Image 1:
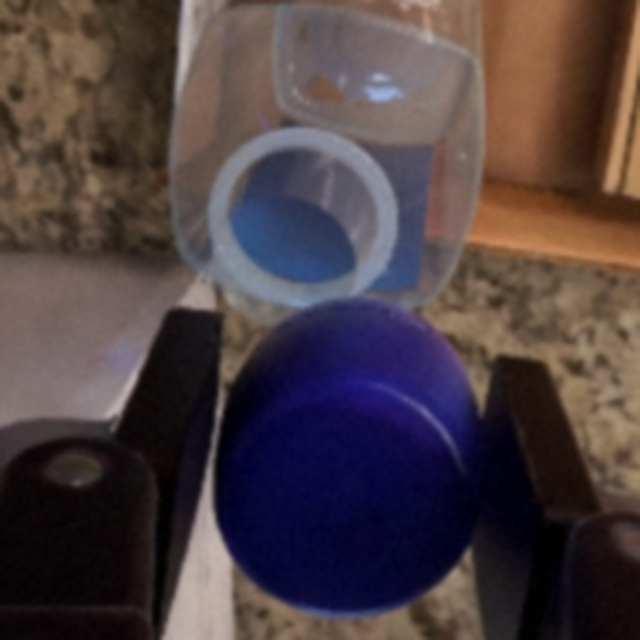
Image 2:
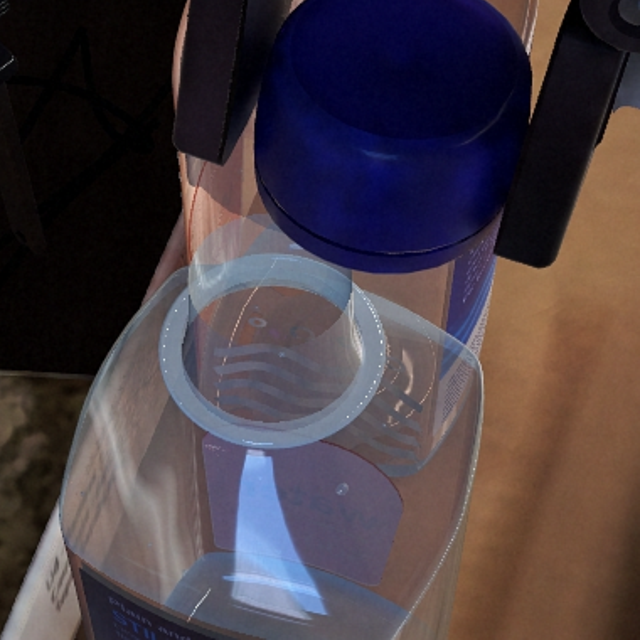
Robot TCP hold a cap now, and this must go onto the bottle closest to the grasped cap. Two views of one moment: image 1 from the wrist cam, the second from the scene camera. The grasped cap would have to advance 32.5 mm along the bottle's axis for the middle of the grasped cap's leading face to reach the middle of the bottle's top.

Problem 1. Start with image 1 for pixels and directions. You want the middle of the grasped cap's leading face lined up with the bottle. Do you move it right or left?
left
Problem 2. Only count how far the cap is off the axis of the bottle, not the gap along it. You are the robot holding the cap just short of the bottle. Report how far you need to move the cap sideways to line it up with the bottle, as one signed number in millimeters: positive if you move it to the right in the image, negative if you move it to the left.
-15 mm
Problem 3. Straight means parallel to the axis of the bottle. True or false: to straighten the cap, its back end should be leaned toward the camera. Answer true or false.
false
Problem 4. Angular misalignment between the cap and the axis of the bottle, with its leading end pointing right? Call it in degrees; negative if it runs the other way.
-3
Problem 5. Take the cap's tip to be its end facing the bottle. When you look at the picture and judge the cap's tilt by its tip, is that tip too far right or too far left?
The tip is too far left.
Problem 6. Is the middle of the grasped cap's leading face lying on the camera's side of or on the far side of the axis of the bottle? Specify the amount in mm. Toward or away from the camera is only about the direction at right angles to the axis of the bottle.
0 mm
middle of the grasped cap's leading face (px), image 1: (353, 406)
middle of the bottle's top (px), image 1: (283, 264)
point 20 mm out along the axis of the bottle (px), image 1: (258, 325)
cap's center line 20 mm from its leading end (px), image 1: (348, 495)
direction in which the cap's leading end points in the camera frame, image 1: [-0.03, -0.19, 0.98]
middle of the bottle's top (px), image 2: (269, 278)
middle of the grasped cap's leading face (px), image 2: (378, 179)
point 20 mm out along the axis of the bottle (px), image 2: (268, 194)
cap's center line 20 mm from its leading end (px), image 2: (400, 67)
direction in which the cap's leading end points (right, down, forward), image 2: [0.04, 0.60, 0.80]
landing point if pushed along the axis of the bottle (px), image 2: (368, 320)
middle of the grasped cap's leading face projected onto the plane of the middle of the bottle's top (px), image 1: (375, 292)
